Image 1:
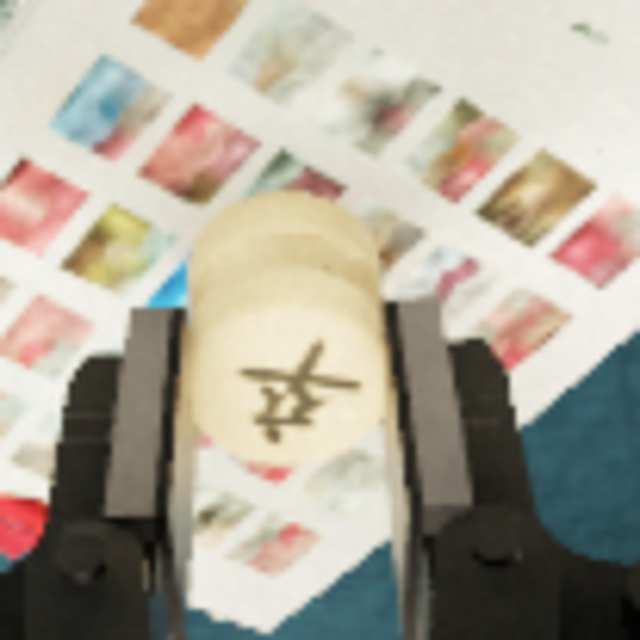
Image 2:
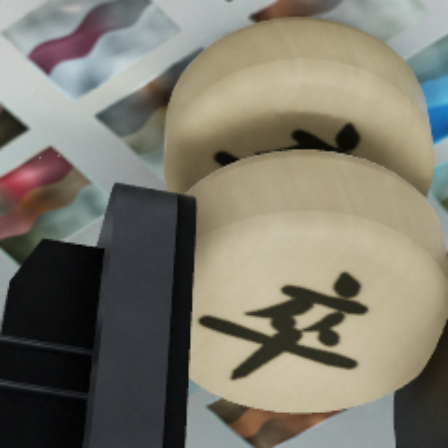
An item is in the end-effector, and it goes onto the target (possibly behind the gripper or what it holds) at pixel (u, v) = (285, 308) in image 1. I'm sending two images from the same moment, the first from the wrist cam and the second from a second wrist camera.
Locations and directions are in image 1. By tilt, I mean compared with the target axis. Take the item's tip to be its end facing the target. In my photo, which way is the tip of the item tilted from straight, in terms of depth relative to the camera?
Away from the camera
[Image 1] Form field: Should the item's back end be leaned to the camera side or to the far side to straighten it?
The back end should be leaned 5° to the far side.
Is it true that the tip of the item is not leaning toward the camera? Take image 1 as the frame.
Yes
